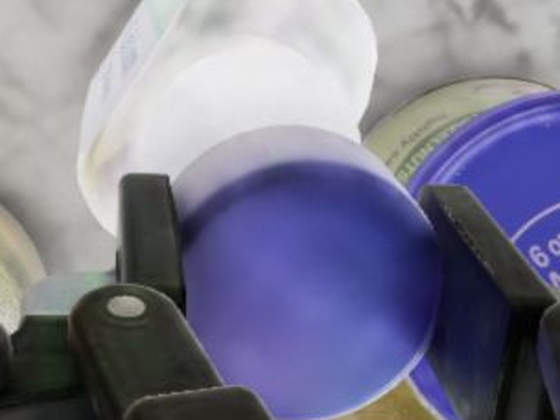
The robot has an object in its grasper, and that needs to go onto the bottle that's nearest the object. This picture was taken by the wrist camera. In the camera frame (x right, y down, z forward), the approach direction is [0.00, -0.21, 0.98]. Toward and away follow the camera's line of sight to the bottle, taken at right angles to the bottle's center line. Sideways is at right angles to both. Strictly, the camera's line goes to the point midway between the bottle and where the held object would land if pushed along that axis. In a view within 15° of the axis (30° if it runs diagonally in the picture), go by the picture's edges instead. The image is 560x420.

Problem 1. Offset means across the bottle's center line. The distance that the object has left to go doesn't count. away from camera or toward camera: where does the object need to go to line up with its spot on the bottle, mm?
toward camera, 10 mm
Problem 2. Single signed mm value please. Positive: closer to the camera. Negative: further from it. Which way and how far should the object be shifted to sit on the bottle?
10
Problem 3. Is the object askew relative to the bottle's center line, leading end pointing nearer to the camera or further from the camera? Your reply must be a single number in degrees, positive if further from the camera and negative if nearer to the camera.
-7
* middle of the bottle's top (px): x=250, y=158
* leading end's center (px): x=280, y=249
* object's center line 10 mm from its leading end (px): x=293, y=277
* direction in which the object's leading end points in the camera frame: [-0.05, -0.31, 0.95]
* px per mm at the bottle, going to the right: 6.2
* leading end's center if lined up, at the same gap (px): x=264, y=184
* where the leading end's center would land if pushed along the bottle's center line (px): x=264, y=217
